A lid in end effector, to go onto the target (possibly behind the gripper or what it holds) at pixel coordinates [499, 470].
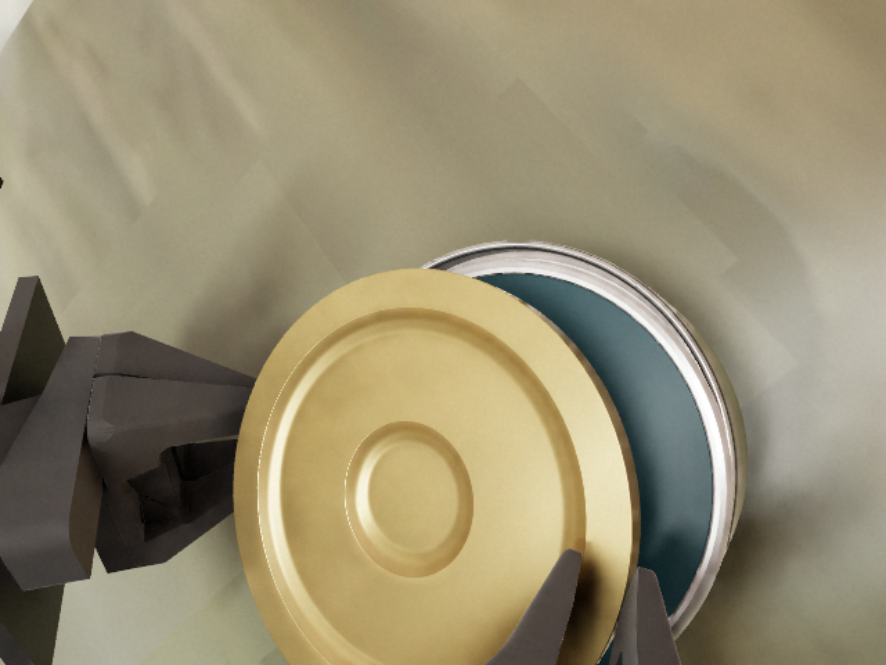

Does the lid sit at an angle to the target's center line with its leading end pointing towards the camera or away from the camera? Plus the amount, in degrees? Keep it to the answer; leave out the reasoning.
4° towards

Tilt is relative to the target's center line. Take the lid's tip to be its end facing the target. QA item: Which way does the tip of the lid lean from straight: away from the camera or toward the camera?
The tip leans 4° toward the camera.

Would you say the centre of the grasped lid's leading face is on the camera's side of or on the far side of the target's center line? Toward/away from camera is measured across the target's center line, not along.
far side

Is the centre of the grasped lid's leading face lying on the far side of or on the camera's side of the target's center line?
far side

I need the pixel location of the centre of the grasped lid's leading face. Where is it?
[418, 495]

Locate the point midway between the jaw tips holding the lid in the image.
[602, 577]

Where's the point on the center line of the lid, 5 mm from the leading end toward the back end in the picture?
[407, 497]

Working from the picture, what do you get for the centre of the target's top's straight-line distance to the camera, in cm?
17.2 cm

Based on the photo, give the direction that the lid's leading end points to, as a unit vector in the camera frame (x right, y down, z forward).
[0.50, 0.07, 0.86]

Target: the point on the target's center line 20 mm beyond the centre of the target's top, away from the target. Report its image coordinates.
[465, 479]

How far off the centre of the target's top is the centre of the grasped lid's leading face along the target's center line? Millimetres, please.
8 mm

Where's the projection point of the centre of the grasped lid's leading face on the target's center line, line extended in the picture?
[486, 473]

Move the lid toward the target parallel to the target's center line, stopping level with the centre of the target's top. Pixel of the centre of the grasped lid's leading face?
[433, 490]

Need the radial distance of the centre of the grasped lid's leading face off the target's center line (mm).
19
